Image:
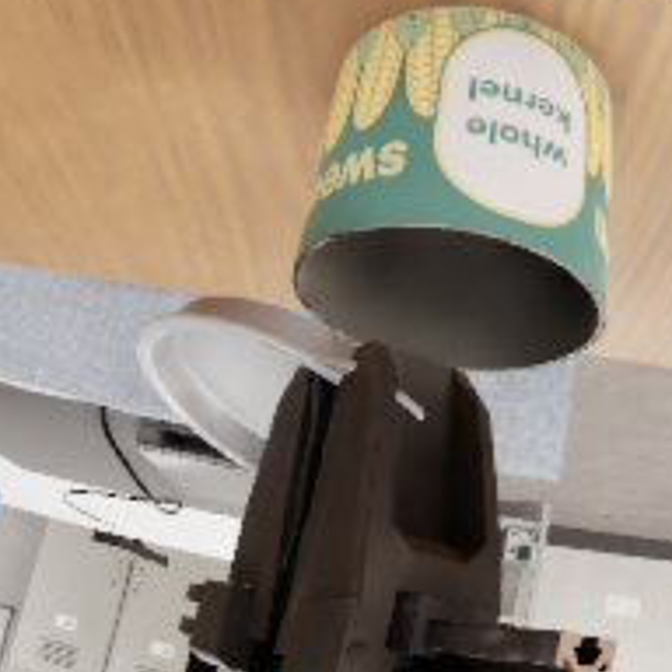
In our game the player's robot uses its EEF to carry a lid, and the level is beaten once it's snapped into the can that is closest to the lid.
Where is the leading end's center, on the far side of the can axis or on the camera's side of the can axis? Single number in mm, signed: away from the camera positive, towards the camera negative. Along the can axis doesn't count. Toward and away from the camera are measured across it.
0.1
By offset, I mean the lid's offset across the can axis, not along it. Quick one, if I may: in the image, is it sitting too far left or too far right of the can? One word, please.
left
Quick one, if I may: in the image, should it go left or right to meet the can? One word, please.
right
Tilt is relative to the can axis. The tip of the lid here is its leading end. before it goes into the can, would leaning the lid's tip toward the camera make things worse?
no
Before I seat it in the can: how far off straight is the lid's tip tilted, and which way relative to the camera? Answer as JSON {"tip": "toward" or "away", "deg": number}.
{"tip": "away", "deg": 8}
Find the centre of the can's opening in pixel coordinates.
x=447, y=307
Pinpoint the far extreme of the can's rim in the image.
x=428, y=362
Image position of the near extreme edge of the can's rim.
x=472, y=231
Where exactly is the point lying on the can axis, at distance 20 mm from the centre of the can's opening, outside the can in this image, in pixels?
x=432, y=399
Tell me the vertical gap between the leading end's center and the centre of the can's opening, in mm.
24.3
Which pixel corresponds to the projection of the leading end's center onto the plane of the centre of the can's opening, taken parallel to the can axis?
x=329, y=286
